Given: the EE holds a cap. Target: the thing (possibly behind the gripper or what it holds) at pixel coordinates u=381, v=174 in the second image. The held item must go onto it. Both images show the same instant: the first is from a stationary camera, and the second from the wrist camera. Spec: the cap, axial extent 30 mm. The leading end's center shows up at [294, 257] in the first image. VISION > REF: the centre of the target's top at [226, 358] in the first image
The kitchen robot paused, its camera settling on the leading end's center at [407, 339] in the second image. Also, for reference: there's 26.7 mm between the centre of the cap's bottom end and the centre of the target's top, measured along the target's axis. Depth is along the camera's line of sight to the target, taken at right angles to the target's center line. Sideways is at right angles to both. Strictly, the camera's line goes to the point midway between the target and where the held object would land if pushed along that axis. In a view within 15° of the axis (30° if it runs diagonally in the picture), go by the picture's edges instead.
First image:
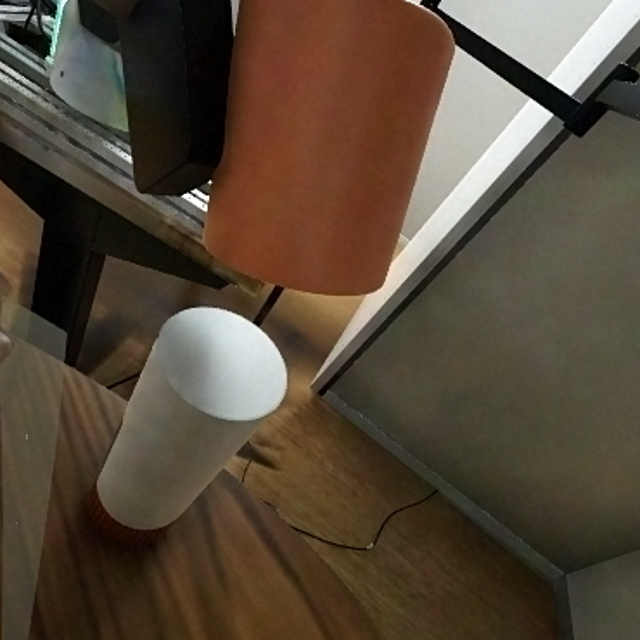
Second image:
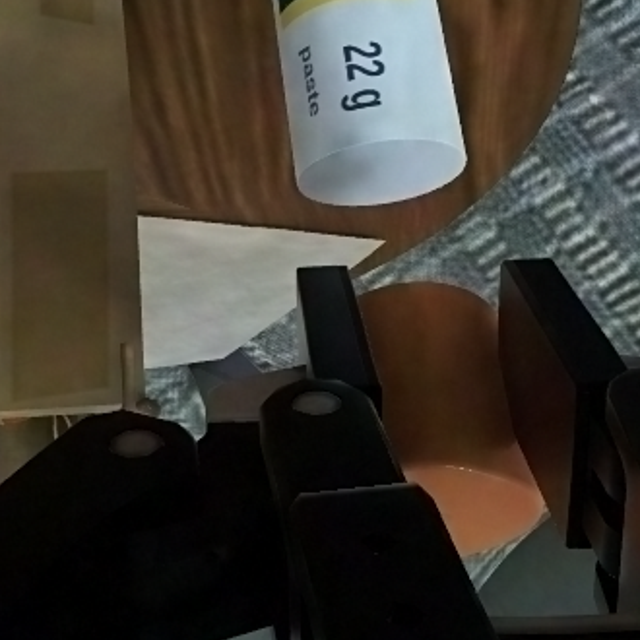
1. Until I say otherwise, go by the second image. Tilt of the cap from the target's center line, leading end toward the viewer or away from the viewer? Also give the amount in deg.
22.5° away
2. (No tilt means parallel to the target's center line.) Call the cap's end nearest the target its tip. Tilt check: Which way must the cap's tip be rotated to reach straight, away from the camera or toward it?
The tip must be rotated 22.5° toward the camera.
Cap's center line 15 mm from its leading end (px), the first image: [320, 151]
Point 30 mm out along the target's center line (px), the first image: [303, 239]
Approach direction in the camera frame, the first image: [-0.45, 0.60, 0.66]
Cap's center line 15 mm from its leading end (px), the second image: [422, 425]
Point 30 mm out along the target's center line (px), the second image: [411, 360]
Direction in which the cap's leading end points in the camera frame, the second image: [-0.03, -0.71, 0.71]
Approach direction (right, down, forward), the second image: [-0.10, -0.92, 0.39]
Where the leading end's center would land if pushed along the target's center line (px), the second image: [381, 175]
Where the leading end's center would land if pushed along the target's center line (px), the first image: [227, 360]
